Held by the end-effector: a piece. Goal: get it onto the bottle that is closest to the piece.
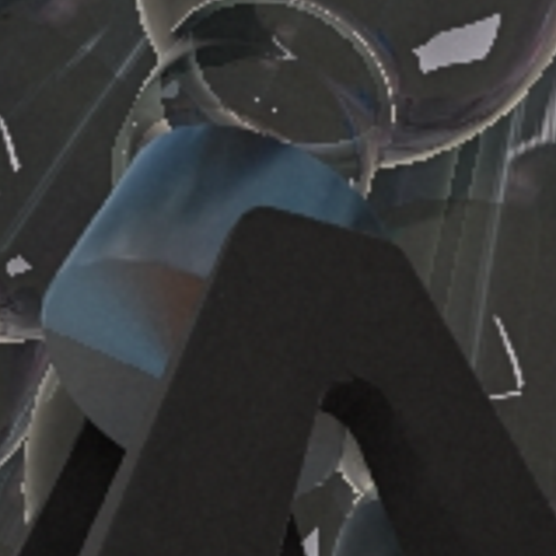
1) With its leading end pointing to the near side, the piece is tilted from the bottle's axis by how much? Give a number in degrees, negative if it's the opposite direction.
8
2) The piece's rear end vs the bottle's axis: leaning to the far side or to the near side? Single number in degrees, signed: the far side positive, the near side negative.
8
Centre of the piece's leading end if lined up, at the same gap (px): [214, 222]
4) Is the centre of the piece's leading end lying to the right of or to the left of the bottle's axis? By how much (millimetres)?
Right, 4.5 mm
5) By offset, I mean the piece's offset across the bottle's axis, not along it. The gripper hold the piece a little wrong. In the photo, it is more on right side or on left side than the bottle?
Right side
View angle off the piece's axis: 51 degrees
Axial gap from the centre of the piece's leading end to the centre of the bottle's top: 3.9 mm
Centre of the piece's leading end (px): [257, 242]
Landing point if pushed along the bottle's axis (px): [269, 216]
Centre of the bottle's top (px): [227, 196]
